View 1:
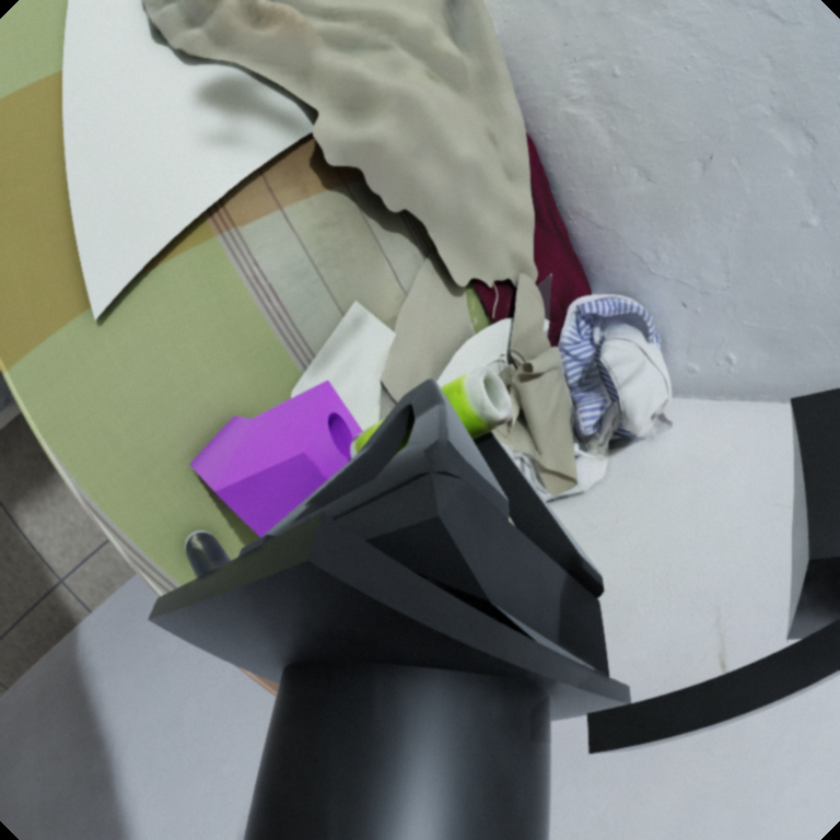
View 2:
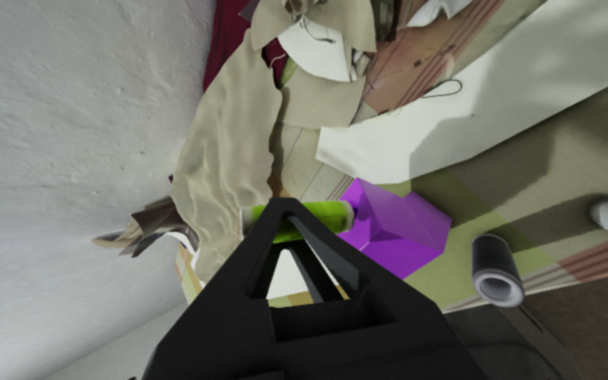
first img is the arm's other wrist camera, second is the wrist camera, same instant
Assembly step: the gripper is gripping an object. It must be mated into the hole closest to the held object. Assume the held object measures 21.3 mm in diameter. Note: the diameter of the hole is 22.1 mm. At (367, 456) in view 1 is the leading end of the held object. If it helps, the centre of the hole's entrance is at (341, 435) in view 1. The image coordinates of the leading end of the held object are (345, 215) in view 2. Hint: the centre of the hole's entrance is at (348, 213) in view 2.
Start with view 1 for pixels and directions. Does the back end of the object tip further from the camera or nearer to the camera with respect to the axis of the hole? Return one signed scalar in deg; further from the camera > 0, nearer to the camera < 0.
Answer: -23
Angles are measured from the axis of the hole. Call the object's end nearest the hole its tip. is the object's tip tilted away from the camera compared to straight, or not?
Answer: yes
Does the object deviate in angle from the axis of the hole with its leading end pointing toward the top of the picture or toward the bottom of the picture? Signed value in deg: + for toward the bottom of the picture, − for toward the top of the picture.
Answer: +4
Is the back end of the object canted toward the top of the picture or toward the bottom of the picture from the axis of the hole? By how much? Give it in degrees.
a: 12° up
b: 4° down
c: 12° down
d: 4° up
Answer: d
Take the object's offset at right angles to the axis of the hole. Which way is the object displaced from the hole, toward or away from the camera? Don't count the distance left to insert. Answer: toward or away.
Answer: toward
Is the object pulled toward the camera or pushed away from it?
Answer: pulled
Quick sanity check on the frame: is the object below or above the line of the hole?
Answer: Below
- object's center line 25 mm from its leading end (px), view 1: (409, 436)
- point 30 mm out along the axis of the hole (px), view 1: (401, 409)
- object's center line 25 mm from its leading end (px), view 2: (310, 219)
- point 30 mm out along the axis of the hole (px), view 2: (313, 200)
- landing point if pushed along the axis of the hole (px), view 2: (358, 220)
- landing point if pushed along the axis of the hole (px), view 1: (346, 465)
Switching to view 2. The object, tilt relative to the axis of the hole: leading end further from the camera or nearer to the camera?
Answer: further
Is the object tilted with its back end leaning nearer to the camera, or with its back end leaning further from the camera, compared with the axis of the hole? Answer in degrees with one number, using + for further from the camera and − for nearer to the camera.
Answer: -6
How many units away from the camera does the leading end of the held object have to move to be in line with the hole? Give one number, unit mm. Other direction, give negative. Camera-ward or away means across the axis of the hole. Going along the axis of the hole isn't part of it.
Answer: +15
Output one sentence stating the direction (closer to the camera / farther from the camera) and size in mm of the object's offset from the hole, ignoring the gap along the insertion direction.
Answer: The object is 15 mm closer to the camera.
